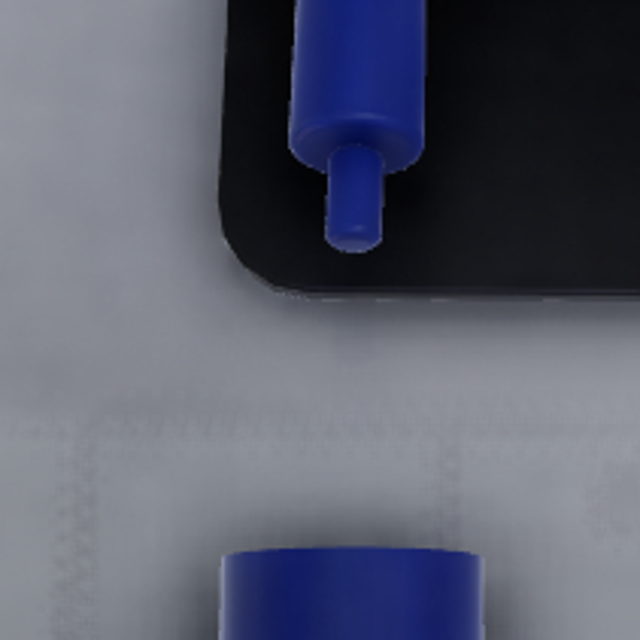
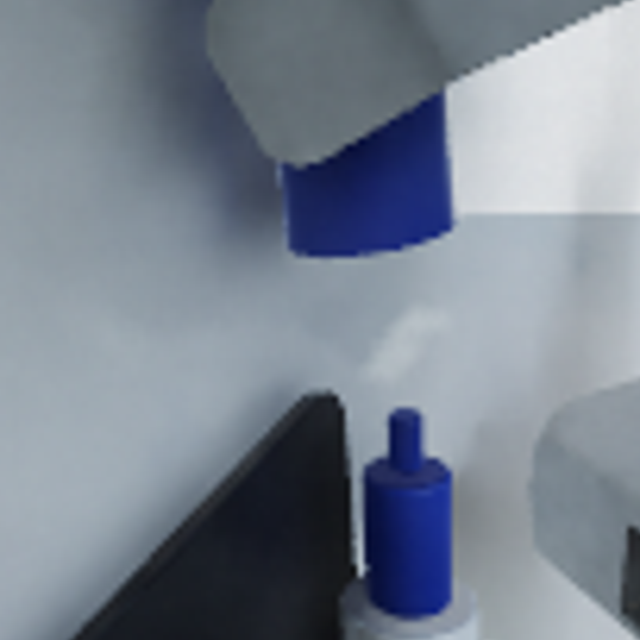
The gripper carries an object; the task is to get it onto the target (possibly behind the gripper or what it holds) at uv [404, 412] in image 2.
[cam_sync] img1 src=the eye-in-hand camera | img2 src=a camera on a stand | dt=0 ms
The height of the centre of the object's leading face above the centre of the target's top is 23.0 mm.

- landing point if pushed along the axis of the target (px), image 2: [377, 410]
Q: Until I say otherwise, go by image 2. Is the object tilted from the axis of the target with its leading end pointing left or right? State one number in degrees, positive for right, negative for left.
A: 2
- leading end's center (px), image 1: [352, 559]
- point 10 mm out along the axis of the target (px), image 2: [401, 337]
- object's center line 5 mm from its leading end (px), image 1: [351, 632]
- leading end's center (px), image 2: [368, 233]
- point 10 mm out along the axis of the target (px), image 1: [352, 371]
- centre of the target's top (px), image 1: [353, 245]
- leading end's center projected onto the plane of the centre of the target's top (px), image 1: [355, 260]
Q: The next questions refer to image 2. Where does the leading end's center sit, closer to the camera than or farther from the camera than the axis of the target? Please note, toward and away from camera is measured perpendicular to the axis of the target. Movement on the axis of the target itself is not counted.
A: farther
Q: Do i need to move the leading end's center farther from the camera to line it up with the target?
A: no
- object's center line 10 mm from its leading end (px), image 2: [360, 147]
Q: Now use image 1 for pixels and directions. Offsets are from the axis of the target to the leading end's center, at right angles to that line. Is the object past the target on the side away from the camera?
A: Yes
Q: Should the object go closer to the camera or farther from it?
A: Closer
